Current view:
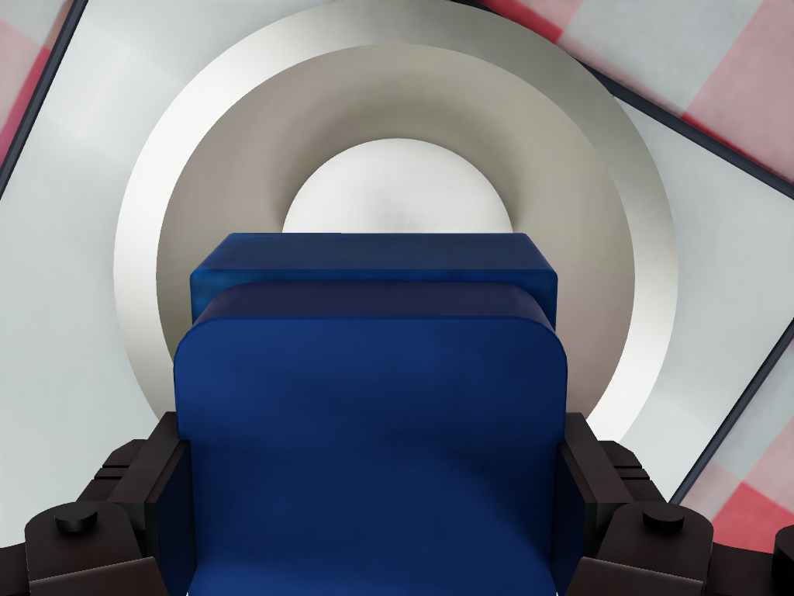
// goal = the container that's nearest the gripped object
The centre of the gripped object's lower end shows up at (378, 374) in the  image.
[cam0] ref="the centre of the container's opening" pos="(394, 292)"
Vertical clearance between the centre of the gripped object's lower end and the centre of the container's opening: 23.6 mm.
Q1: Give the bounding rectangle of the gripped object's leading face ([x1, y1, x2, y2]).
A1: [226, 231, 529, 506]

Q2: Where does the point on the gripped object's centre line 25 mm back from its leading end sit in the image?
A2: (376, 418)

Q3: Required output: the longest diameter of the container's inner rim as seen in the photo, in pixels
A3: 477

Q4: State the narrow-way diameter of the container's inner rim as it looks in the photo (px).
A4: 461

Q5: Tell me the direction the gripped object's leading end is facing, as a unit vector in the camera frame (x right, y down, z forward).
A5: [0.00, -0.25, 0.97]

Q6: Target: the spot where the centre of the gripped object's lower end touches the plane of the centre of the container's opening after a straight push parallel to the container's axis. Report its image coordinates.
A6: (382, 344)

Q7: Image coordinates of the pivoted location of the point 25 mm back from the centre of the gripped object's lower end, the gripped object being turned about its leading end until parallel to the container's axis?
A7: (373, 415)

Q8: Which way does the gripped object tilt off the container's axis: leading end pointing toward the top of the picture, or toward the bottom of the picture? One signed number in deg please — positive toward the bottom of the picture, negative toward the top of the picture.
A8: -1.0

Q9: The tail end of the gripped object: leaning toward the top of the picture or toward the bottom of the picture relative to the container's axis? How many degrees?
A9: 1.0 degrees down

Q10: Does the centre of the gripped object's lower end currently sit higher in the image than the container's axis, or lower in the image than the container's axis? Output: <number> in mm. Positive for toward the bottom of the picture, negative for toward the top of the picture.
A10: +13

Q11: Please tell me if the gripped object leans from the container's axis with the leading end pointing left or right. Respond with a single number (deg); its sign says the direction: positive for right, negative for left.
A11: -1.0

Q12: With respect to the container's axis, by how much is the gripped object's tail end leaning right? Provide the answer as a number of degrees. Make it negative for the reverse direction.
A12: +1.0

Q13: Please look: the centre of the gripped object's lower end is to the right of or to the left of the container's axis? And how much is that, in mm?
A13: 3 mm left

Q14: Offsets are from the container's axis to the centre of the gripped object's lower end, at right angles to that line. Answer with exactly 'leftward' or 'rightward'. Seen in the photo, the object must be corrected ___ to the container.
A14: rightward
